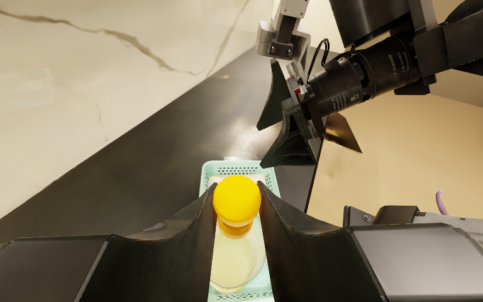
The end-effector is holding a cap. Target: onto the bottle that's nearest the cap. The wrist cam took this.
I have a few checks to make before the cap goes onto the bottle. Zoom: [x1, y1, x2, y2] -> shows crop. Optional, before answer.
[190, 160, 290, 260]
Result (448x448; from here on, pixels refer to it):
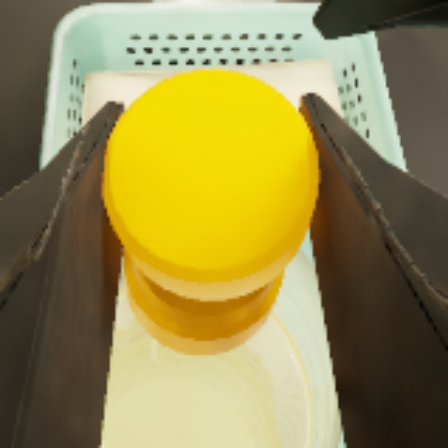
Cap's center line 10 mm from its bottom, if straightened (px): [217, 166]
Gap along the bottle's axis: 19 mm
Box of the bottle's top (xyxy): [133, 170, 280, 316]
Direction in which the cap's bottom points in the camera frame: [0.01, 0.55, 0.84]
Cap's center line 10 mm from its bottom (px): [211, 175]
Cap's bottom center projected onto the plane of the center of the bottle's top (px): [206, 240]
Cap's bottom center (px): [213, 194]
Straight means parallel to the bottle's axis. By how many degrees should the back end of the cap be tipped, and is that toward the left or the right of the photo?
4.2°, toward the right.
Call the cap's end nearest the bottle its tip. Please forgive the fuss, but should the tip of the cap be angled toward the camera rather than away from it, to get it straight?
Yes
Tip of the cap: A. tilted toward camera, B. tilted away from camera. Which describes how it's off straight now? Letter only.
B
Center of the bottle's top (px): [207, 239]
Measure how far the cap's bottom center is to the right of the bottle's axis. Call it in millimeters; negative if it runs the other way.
0
